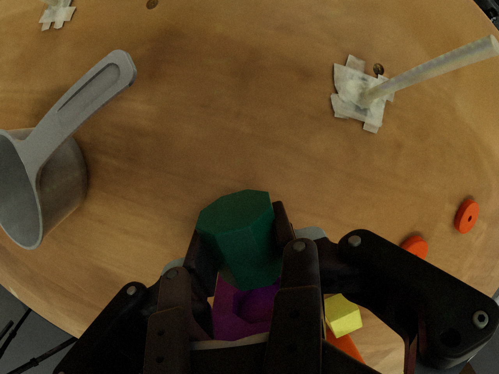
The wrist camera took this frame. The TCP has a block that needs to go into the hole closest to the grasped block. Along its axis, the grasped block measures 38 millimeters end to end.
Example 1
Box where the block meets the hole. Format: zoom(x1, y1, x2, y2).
zoom(170, 140, 370, 340)
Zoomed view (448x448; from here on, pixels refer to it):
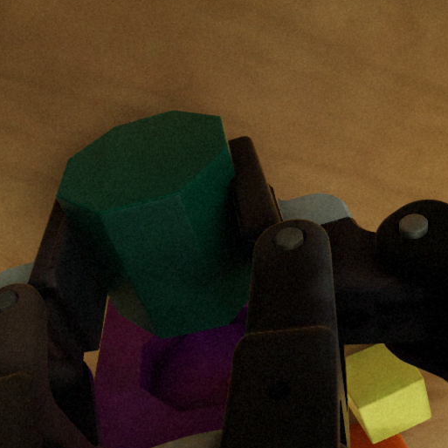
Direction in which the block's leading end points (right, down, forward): [0.29, 0.88, 0.39]

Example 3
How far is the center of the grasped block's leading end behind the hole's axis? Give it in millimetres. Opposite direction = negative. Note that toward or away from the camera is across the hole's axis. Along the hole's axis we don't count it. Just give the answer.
3.9
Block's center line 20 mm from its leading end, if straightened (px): [165, 215]
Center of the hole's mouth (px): [207, 351]
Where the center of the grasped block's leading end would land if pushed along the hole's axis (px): [215, 337]

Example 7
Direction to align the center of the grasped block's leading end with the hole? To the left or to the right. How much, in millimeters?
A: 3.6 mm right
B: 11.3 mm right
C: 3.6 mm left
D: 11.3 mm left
C
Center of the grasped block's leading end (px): [190, 278]

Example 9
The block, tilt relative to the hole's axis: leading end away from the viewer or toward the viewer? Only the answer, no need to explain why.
Away

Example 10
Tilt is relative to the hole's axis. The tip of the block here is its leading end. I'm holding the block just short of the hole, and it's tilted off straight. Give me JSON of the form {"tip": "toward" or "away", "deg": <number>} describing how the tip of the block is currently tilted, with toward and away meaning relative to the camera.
{"tip": "away", "deg": 4}
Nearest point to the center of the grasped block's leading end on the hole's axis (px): [181, 292]
